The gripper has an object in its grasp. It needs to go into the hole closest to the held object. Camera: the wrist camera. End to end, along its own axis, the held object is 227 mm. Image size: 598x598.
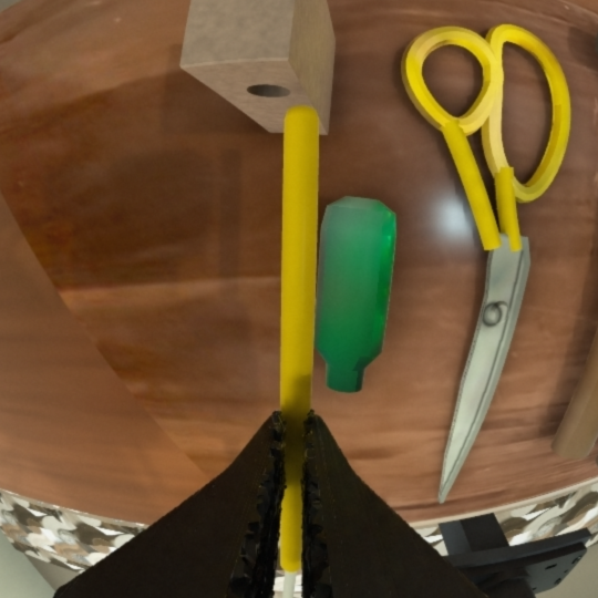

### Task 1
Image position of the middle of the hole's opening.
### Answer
[268, 91]
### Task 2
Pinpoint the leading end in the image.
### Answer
[301, 107]
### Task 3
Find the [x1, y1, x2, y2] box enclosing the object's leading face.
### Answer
[286, 102, 317, 112]
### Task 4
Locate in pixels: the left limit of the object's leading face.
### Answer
[286, 107]
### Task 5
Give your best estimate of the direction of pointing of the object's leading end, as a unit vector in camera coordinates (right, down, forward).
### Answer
[0.03, -0.97, -0.24]
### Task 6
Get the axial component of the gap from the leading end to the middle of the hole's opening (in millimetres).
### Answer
6
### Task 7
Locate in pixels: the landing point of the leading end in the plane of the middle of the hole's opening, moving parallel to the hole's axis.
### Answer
[303, 85]
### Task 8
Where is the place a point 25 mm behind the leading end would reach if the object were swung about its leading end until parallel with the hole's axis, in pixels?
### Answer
[292, 210]
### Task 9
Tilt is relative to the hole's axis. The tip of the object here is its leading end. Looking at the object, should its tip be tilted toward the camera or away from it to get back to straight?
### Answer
toward
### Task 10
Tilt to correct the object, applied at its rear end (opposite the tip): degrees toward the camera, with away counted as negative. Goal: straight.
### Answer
-4°
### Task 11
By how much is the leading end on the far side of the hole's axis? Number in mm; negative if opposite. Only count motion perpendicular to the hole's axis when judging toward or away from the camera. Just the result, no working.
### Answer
-7
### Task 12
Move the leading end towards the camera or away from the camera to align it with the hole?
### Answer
Away
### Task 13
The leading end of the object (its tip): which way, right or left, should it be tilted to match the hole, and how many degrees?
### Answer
Right, 3°
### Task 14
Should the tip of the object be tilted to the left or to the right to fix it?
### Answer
The tip should be tilted to the right.
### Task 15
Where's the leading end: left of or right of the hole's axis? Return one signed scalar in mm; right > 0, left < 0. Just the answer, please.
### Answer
+8
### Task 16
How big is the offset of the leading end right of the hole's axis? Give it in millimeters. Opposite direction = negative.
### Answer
+8
